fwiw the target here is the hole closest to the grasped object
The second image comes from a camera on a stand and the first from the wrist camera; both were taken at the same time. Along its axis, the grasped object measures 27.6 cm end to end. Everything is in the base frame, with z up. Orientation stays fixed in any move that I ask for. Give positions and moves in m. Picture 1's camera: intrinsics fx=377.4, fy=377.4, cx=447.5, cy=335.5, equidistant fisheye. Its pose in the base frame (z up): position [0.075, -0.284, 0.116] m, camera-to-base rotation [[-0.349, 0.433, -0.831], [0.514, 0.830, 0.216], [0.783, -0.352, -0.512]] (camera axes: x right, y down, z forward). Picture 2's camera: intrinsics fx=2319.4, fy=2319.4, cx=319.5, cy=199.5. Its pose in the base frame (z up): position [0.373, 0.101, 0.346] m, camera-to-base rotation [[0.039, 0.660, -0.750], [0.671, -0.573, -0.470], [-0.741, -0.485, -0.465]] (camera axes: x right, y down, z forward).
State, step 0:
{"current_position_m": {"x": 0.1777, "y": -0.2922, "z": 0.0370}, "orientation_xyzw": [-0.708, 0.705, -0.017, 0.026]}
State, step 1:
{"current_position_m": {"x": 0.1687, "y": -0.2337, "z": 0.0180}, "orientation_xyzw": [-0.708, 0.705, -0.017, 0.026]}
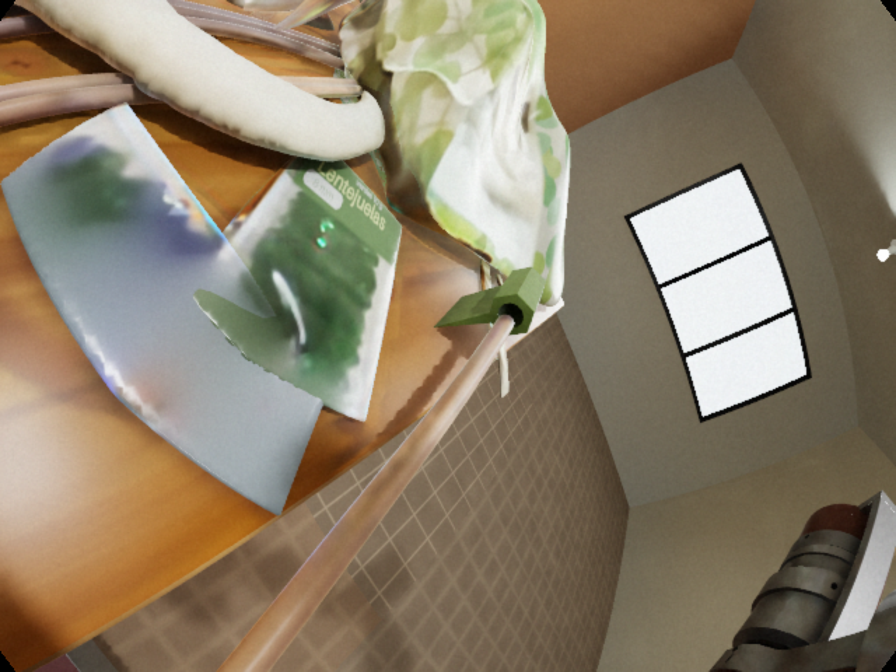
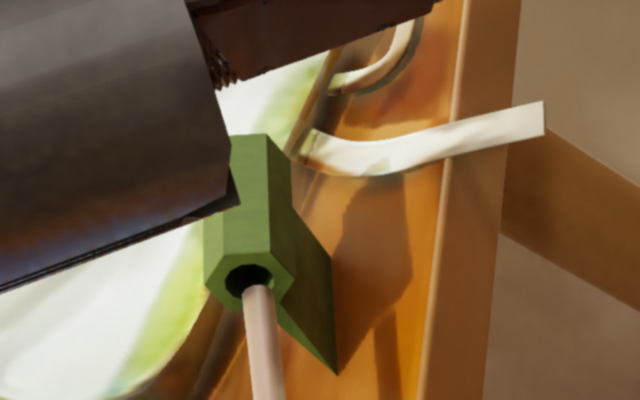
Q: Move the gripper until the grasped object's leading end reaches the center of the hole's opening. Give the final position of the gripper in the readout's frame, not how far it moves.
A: {"x": 0.1644, "y": -0.2346, "z": 0.0201}
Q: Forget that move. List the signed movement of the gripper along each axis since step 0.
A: {"x": -0.0090, "y": 0.0585, "z": -0.0190}
